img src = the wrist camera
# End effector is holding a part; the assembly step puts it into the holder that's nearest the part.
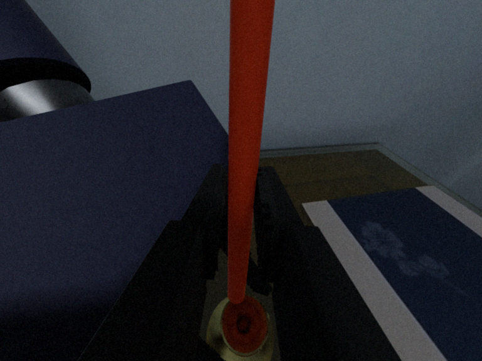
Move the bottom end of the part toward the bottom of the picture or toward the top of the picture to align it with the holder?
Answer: down
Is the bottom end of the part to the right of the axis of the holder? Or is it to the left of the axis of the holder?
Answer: left
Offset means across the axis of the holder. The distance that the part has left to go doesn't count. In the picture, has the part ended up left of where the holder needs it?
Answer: Yes
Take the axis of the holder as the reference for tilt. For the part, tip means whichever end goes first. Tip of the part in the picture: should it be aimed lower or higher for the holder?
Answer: higher
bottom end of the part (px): (236, 294)
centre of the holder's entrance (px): (244, 321)
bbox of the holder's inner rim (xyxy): [223, 296, 265, 351]
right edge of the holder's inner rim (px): (265, 321)
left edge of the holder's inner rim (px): (223, 321)
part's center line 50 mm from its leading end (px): (238, 245)
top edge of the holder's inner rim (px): (244, 296)
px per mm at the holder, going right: 1.4
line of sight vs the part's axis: 24°
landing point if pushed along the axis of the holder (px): (235, 303)
